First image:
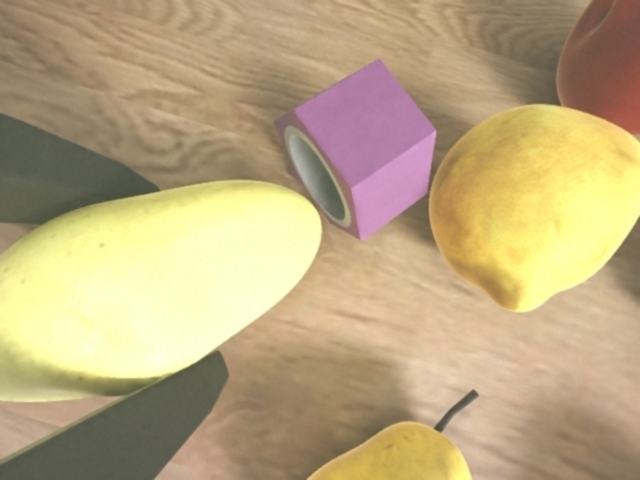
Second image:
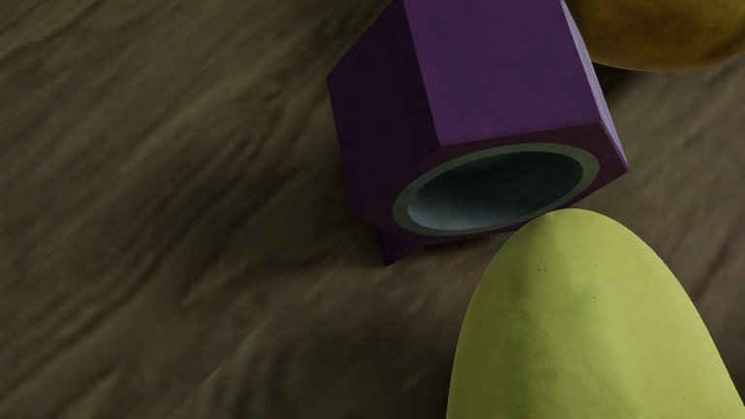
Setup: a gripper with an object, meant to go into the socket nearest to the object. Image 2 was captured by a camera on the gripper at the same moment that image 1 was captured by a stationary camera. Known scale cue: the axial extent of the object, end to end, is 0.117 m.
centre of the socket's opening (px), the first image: (316, 180)
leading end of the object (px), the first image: (318, 215)
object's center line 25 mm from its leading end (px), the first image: (253, 241)
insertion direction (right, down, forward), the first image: [0.81, -0.57, 0.16]
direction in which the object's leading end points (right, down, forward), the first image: [0.91, -0.38, 0.14]
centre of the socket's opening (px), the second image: (494, 193)
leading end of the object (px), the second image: (568, 214)
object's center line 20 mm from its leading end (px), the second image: (576, 312)
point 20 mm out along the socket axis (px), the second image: (520, 285)
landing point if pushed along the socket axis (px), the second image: (556, 177)
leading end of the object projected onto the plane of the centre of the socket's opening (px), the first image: (336, 203)
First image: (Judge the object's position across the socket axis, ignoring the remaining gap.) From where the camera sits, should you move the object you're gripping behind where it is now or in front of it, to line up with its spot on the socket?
Behind
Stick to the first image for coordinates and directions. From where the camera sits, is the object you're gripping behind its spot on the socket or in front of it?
In front
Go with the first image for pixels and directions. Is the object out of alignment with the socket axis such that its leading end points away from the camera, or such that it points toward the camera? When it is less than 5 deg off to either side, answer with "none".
none
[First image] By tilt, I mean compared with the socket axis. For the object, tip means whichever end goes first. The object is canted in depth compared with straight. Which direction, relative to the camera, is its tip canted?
Toward the camera
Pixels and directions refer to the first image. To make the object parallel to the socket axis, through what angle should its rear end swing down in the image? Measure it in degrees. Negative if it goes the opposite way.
12.1
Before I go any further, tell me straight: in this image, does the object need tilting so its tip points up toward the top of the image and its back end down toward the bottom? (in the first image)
Yes
